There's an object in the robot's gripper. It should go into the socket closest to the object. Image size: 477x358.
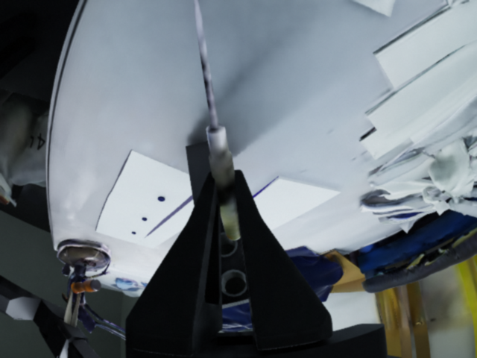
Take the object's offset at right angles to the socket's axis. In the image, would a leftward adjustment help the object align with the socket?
Yes

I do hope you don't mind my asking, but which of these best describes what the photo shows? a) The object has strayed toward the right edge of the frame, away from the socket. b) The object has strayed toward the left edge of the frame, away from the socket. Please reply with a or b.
a

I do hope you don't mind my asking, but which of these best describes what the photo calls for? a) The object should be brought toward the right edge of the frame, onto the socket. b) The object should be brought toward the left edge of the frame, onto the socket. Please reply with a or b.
b

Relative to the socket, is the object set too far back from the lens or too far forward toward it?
Too far back from the lens, 3.8 mm.

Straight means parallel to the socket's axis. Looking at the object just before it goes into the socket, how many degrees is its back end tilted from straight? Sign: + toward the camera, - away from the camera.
-6.1°

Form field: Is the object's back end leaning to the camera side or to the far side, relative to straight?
The back end leans 6.1° to the far side.

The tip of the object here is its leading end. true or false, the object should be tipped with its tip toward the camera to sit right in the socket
false
